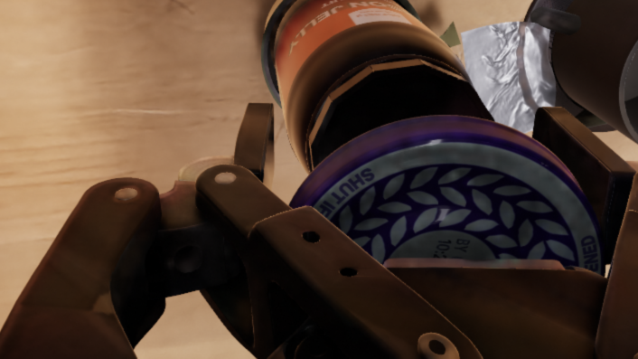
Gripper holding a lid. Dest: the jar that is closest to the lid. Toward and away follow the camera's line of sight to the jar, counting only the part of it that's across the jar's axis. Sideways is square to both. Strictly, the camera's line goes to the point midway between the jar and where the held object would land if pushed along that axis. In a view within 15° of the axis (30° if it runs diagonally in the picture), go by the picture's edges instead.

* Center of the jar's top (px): [406, 156]
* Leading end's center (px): [433, 258]
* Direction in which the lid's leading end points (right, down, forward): [0.00, -0.28, 0.96]
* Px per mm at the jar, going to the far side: 2.8
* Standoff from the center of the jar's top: 60 mm
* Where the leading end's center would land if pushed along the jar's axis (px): [373, 141]

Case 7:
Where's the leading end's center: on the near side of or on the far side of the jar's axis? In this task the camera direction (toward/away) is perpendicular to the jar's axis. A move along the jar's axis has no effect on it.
Near side

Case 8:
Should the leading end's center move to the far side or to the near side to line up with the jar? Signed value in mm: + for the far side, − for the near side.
10

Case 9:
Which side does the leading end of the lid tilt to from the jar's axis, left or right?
Right

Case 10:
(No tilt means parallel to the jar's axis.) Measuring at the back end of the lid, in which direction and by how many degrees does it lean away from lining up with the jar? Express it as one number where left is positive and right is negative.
+5.8°
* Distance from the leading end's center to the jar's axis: 12 mm
